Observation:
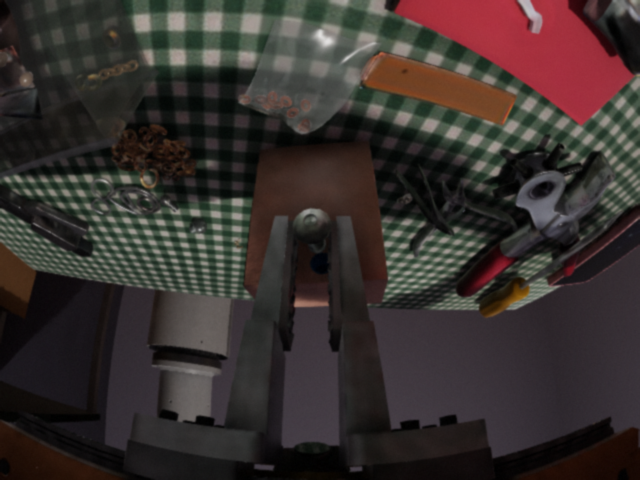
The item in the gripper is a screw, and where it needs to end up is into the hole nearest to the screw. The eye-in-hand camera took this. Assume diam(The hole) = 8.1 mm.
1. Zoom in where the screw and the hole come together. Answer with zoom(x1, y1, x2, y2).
zoom(280, 200, 380, 300)
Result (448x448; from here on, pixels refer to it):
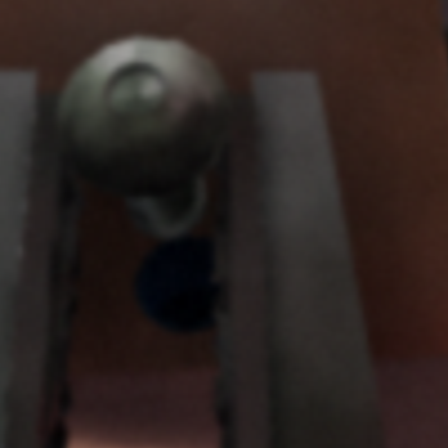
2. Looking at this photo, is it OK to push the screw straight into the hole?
Yes. It's lined up and straight, so slide it straight in.
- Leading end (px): [168, 203]
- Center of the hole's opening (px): [188, 283]
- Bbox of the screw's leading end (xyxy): [128, 167, 207, 239]
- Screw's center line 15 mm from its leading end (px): [137, 95]
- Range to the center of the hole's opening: 12.0 cm
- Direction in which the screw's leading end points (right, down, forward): [0.13, 0.49, 0.86]
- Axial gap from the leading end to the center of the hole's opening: 14.8 mm
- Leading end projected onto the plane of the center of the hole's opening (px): [185, 284]
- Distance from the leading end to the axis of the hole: 0.3 mm
